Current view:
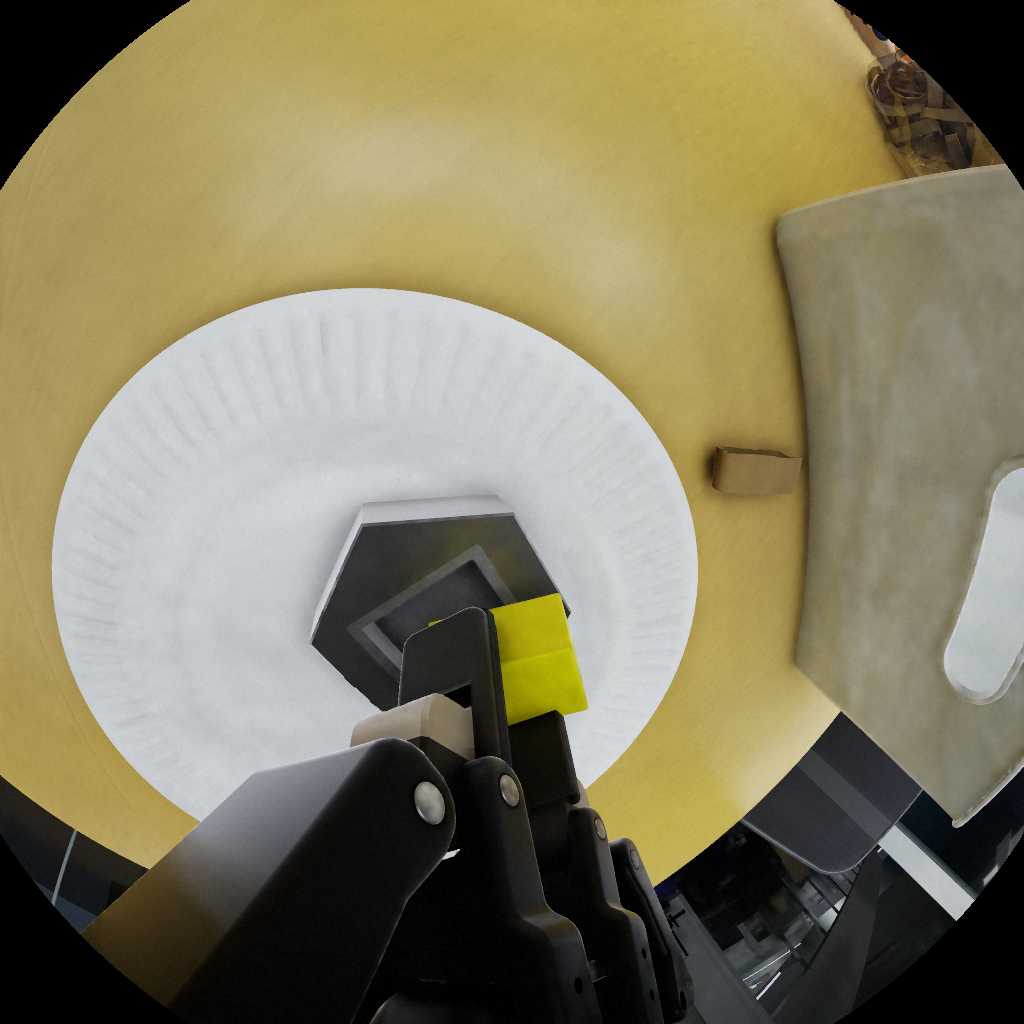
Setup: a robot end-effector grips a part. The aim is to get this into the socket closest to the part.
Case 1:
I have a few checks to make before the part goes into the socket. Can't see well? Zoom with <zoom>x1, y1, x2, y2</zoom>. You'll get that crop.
<zoom>260, 360, 730, 830</zoom>
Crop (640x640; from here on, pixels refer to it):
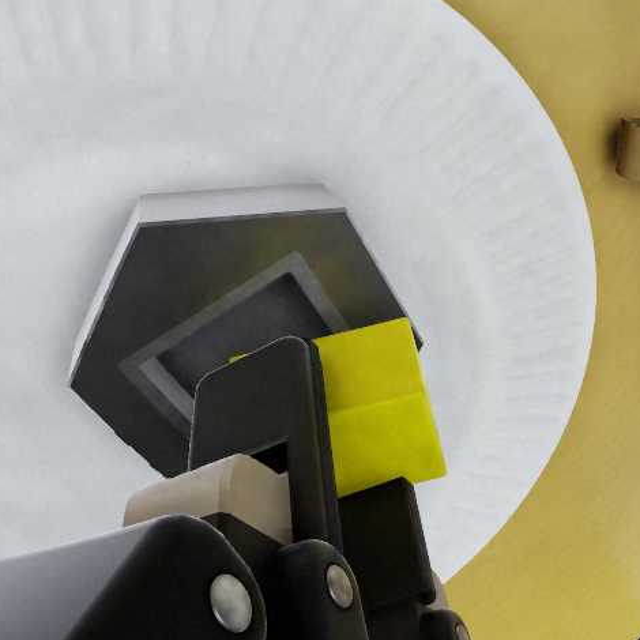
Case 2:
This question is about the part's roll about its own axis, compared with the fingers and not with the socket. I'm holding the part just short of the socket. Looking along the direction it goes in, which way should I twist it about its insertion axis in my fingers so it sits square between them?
Counterclockwise
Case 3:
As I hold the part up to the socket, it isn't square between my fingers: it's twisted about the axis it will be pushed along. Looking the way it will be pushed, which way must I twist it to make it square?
Counterclockwise
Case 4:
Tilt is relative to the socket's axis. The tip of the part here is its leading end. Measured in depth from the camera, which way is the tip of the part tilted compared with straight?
Toward the camera
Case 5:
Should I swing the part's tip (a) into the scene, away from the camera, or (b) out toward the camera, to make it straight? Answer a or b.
a
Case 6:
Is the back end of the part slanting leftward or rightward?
It slants leftward.
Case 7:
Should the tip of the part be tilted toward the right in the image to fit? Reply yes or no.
no
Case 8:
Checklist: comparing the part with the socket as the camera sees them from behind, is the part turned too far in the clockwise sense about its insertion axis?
Yes
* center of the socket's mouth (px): (252, 370)
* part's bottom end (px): (336, 383)
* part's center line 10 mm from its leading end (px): (339, 426)
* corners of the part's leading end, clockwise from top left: (228, 356), (407, 314), (432, 404), (278, 437)
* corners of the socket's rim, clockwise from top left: (137, 366), (289, 270), (358, 370), (222, 453)
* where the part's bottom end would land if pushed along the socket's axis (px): (321, 353)
